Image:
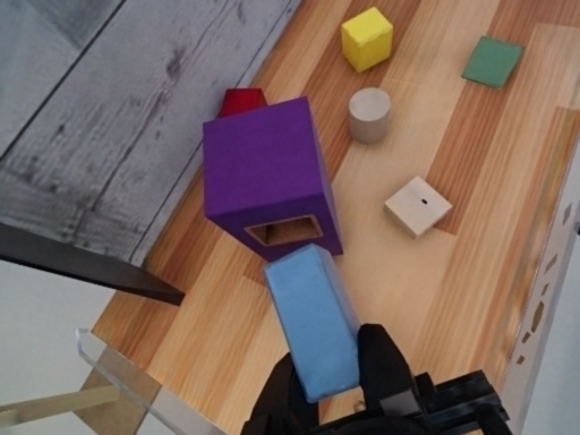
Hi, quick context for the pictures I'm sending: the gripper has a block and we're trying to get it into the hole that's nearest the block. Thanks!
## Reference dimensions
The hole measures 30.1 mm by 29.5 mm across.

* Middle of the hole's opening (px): (286, 232)
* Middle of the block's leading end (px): (296, 257)
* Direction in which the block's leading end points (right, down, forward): [-0.35, -0.86, 0.36]
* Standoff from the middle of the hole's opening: 13 mm
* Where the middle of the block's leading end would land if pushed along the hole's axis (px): (293, 233)
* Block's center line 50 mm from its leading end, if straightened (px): (310, 368)
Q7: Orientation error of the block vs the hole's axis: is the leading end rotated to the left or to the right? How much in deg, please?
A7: Left, 13.9°
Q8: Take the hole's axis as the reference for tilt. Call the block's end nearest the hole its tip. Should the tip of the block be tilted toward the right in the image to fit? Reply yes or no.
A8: yes
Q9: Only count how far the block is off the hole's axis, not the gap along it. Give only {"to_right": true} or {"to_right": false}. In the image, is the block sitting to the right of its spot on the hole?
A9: {"to_right": true}
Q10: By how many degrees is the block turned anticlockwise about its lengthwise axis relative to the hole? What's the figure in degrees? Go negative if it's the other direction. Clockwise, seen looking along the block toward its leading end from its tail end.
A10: 10.0
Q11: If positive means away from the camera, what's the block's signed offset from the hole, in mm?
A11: +4 mm
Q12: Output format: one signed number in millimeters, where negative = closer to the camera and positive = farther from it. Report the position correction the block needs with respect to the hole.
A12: -4
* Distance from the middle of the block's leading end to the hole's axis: 5 mm
